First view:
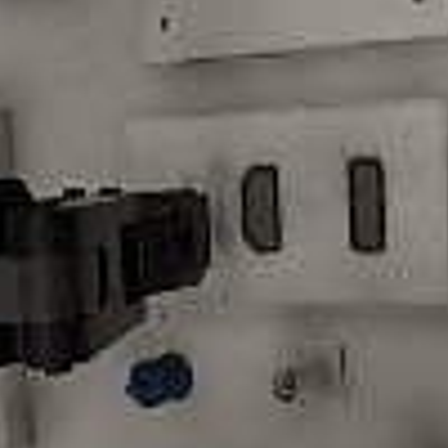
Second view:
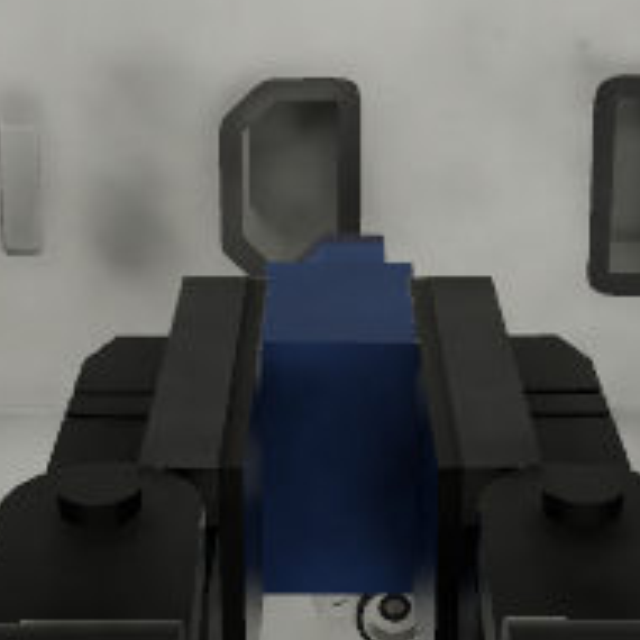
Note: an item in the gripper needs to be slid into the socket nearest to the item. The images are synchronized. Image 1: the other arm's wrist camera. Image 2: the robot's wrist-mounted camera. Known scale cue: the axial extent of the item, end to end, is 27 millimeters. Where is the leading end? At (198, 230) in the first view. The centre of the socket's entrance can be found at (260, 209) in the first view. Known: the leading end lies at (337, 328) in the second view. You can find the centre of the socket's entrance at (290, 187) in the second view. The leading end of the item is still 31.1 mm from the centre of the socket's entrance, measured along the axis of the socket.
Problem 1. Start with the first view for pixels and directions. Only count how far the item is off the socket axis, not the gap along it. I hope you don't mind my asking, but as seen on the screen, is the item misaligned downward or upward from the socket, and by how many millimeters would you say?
Downward, 3.2 mm
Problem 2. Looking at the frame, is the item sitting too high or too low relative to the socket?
Too low
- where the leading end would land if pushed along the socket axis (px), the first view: (274, 219)
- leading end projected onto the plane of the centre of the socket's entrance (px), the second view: (339, 213)
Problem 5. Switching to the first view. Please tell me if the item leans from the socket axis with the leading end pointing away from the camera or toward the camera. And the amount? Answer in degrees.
0 deg
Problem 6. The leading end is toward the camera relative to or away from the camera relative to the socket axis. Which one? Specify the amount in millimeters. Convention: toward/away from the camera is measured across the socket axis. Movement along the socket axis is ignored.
toward, 4.8 mm
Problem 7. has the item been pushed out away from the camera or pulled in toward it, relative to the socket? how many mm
pulled in toward the camera, 4.8 mm
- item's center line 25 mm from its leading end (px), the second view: (338, 460)
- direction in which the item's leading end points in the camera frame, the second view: [-0.02, -0.32, 0.95]
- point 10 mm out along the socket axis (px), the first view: (236, 211)
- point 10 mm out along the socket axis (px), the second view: (287, 218)
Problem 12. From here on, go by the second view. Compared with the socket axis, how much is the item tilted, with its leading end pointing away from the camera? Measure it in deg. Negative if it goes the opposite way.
-1
